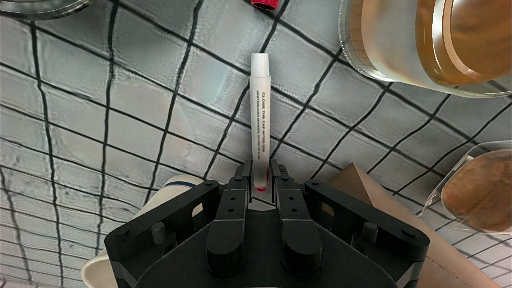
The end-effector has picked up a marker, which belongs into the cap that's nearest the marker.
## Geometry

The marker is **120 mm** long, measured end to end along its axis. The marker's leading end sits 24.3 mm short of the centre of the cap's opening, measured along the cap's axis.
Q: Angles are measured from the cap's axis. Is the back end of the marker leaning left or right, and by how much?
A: Right, 12.0°
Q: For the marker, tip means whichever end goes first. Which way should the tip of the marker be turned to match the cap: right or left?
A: Right
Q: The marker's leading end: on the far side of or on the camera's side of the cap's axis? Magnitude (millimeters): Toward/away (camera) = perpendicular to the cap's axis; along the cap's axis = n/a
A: Unclear from this view: probably between 3.0 mm to the camera's side and 9.0 mm to the far side. I'd look again from closer, or from another side.
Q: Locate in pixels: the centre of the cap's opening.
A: (264, 6)
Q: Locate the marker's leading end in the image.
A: (259, 53)
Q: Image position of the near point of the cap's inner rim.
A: (264, 3)
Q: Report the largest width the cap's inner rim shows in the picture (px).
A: 23 px
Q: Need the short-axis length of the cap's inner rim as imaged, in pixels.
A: 5 px
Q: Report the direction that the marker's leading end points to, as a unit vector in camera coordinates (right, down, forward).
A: [-0.02, -0.87, -0.49]
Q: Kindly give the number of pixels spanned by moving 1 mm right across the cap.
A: 1.7
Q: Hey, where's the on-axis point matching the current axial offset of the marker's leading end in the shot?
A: (256, 52)
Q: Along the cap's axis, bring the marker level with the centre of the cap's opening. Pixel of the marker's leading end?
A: (267, 7)
